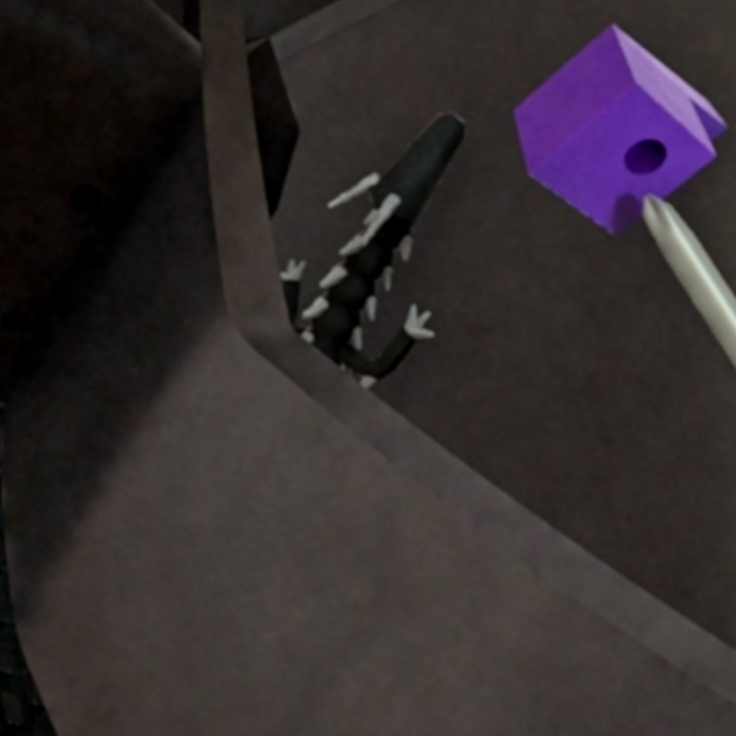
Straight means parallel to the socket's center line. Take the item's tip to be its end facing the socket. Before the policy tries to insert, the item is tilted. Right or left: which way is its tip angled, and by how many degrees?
Left, 10 degrees
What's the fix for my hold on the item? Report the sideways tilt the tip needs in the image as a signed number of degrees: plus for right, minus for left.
10°
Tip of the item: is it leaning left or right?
Left.
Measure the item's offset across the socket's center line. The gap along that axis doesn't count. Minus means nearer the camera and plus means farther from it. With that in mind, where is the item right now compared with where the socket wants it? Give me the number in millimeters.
+1.1 mm
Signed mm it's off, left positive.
2.0 mm
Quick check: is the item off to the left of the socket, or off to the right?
It's off to the left.
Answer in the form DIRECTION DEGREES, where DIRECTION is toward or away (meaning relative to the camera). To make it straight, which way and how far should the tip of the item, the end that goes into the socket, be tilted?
away 16
